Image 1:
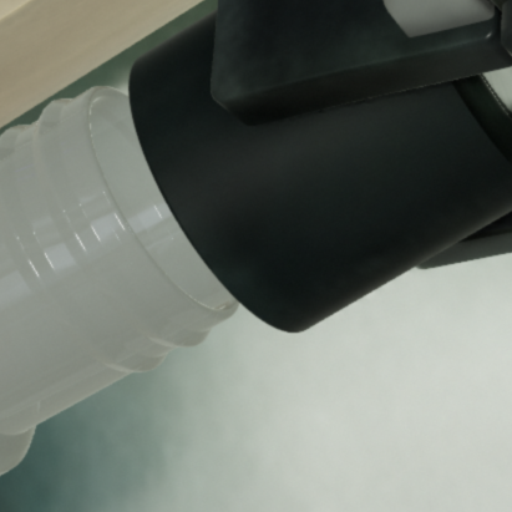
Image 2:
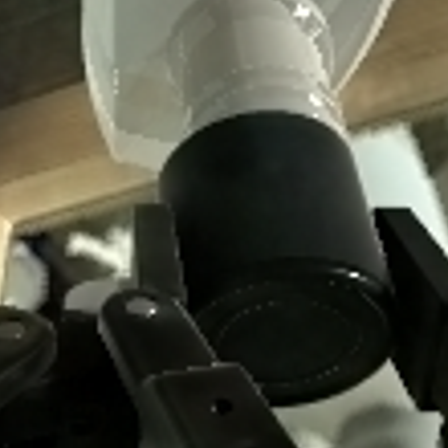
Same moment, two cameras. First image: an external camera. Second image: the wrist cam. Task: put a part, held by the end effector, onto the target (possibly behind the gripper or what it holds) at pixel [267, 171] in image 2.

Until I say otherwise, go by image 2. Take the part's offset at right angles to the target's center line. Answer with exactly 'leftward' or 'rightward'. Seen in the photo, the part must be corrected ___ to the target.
rightward
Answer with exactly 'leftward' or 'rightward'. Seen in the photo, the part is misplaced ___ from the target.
leftward
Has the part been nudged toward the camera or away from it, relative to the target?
Toward it
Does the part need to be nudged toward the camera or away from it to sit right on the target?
Away from it
